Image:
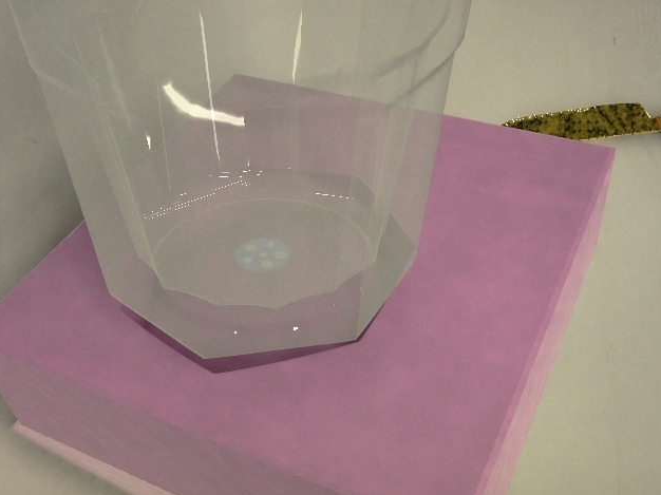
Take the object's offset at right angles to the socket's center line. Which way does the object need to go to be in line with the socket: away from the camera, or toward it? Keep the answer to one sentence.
It needs to go away from the camera.
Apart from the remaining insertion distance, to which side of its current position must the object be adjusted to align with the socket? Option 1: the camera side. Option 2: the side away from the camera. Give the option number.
2
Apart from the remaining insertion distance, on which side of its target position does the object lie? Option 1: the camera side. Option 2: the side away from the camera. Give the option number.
1
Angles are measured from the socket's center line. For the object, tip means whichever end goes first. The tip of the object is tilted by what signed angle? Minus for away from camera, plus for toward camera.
+7.1°
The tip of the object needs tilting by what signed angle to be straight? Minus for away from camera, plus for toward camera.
-7.1°
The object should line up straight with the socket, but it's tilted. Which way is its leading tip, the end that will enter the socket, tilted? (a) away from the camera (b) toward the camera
b
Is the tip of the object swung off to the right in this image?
No.
